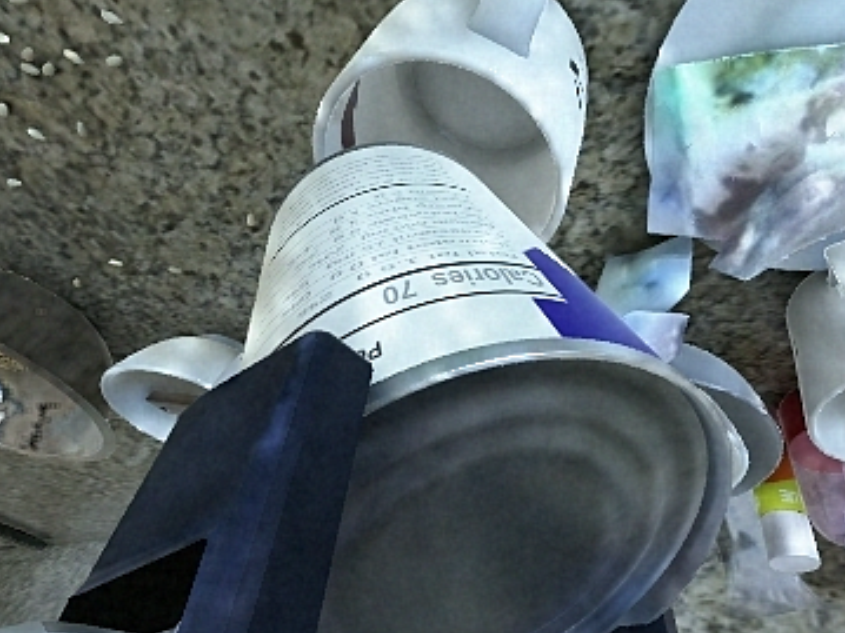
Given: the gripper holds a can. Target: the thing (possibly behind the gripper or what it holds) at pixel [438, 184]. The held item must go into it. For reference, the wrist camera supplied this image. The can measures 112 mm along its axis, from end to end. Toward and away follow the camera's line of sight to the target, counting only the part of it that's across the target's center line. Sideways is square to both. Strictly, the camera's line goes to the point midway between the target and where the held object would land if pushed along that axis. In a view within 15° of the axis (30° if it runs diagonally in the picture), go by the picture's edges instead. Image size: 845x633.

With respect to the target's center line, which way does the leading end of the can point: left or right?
left
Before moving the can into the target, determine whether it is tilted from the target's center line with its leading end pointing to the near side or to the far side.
far side
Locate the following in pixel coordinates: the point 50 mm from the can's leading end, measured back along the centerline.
(422, 342)
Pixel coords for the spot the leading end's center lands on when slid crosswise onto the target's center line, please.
(416, 232)
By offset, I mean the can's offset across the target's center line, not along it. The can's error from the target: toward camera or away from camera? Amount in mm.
Away from camera, 14.3 mm.
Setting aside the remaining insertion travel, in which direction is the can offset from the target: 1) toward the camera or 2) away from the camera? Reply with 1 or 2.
2
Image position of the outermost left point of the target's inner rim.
(322, 125)
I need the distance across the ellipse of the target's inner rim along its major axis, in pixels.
248 px
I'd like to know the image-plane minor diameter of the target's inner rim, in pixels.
200 px
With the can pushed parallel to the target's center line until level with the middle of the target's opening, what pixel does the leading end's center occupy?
(419, 210)
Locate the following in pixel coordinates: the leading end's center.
(395, 260)
